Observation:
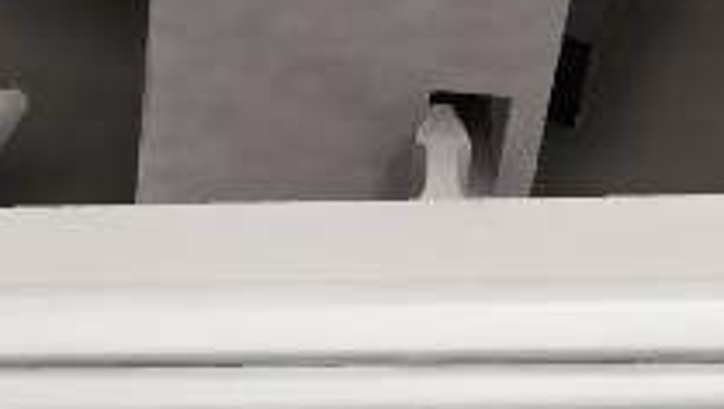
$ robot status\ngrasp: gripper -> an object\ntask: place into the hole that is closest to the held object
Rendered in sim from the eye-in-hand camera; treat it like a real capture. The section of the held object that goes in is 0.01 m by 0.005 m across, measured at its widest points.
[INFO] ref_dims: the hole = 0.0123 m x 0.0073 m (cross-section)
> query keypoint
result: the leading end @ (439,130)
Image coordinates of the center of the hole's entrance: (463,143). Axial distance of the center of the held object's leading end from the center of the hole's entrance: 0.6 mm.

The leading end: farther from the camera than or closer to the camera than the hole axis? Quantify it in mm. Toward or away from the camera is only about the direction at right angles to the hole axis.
closer, 2.2 mm

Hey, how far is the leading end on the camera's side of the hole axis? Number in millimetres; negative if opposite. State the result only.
2.2

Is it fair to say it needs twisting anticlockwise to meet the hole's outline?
No

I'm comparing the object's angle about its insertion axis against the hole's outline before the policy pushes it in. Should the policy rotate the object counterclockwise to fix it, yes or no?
No.

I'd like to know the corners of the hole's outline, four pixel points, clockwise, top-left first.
(431,90), (512,96), (493,194), (414,188)

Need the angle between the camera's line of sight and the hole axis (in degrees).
44°

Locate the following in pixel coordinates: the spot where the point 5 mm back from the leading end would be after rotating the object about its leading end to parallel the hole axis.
(440,169)

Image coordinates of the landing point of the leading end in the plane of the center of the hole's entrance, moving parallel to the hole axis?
(439,126)
